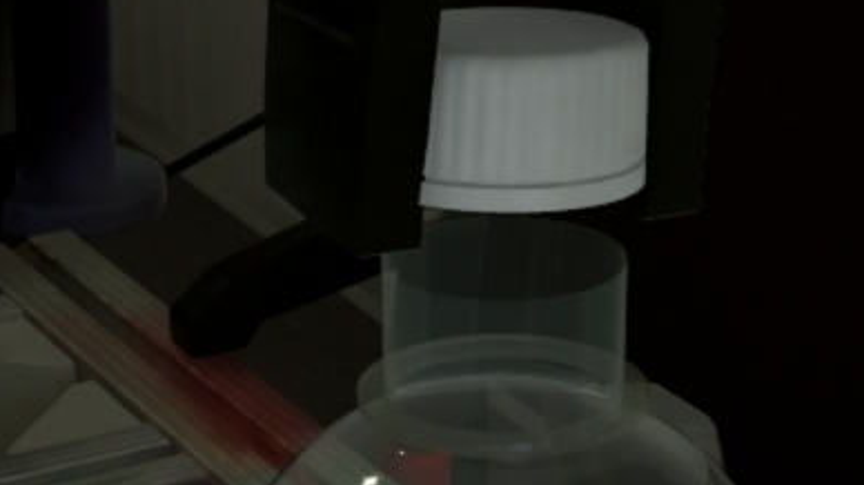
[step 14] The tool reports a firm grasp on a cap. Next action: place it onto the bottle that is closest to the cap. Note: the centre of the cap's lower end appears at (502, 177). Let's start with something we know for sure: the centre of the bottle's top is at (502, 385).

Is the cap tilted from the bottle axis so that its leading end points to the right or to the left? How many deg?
1.1° left
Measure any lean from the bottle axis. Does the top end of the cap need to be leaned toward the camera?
Yes
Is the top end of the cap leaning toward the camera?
No
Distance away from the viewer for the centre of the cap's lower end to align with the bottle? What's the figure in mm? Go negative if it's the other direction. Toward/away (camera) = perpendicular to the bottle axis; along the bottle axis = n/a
-4.6
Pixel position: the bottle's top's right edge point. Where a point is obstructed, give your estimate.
(651, 385)
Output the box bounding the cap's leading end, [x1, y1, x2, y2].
[362, 145, 644, 212]
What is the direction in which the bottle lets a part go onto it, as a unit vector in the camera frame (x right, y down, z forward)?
[0.02, 0.92, 0.39]
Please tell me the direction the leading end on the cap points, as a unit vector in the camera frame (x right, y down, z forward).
[0.00, 0.95, 0.32]
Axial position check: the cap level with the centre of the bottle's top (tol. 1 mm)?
no
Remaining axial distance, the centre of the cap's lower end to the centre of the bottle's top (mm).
20.5 mm
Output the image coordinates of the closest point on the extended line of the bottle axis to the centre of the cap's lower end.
(503, 192)
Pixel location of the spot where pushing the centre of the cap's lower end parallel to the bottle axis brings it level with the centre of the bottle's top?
(501, 367)
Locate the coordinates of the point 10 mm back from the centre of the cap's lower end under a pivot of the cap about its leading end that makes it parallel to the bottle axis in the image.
(503, 80)
